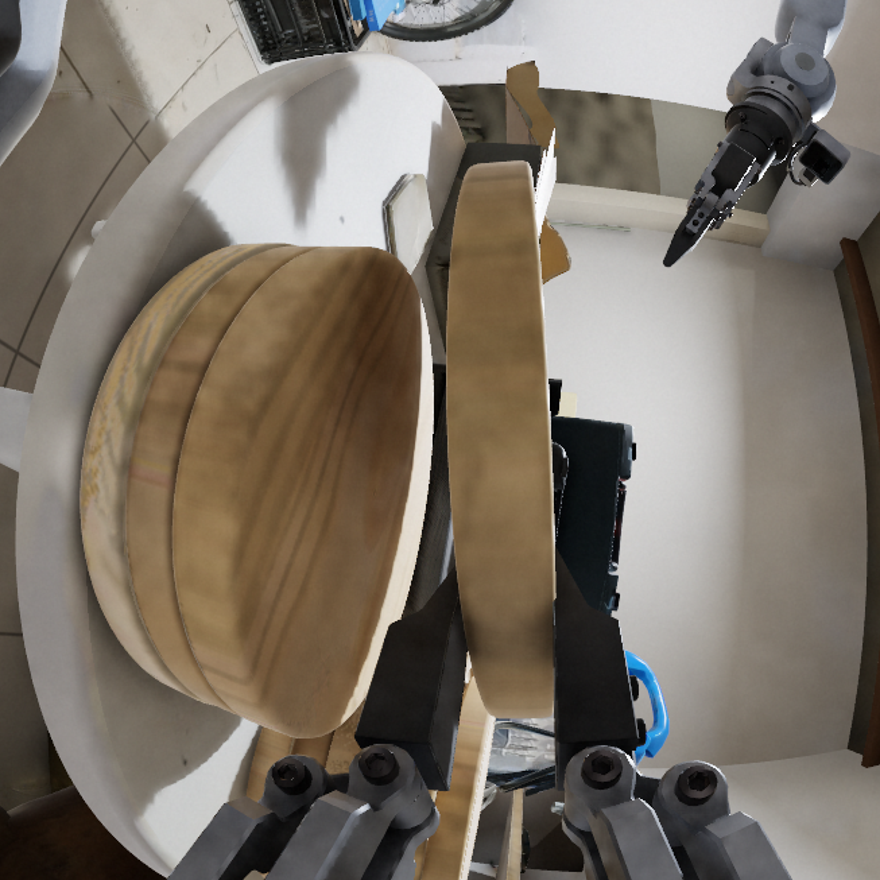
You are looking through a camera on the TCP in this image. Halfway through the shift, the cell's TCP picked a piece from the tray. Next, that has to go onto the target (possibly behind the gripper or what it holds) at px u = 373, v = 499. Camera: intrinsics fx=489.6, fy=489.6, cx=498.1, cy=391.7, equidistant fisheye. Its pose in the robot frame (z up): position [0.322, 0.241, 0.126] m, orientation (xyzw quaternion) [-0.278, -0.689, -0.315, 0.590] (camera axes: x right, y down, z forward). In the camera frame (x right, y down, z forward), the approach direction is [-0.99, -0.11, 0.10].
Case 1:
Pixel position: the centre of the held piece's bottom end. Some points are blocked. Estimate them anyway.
(495, 440)
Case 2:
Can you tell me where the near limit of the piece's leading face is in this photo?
(444, 390)
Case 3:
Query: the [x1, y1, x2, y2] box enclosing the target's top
[229, 249, 434, 739]
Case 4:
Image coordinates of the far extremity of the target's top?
(427, 495)
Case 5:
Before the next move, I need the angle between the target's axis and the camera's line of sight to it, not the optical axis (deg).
71
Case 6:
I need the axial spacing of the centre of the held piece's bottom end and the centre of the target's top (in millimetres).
49
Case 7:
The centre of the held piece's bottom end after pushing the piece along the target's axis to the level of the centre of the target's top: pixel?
(377, 426)
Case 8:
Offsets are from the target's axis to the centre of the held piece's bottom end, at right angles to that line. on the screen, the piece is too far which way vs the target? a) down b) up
b
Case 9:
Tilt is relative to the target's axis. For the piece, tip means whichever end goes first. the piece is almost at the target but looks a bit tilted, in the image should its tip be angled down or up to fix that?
its tip should be angled up.
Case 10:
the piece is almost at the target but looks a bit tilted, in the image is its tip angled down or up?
its tip is angled down.
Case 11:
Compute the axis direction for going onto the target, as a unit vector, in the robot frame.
[0.00, 0.00, -1.00]
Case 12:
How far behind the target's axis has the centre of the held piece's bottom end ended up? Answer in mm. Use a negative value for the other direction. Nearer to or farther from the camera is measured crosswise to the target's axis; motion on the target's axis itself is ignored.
-8
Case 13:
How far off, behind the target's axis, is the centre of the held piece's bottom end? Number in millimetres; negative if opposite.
-8
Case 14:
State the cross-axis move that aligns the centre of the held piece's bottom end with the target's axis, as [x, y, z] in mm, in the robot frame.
[22.3, 22.4, 0.0]
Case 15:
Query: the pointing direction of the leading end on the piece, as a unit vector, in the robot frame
[0.13, 0.08, -0.99]
